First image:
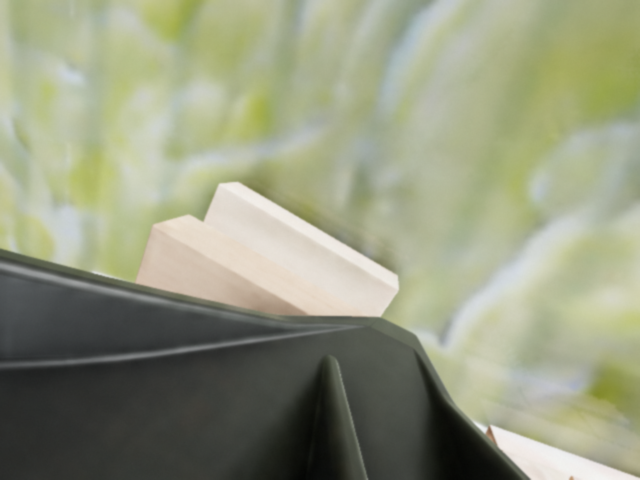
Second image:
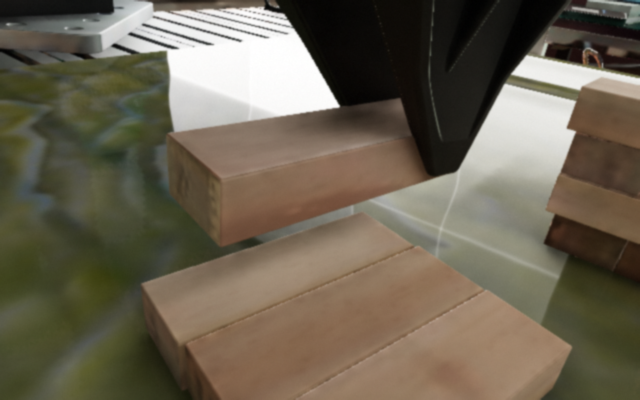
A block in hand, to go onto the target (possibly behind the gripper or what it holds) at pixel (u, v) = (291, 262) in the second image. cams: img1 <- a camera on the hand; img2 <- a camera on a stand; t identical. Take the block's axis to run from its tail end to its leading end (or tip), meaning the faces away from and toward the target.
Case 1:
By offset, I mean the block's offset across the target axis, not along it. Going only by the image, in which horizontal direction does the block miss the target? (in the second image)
Rightward
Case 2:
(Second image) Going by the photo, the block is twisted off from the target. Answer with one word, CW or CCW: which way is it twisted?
CCW
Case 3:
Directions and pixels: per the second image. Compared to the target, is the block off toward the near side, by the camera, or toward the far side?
Toward the far side, 2.5 mm.
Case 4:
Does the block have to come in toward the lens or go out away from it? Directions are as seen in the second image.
in
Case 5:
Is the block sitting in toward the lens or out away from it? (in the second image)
out
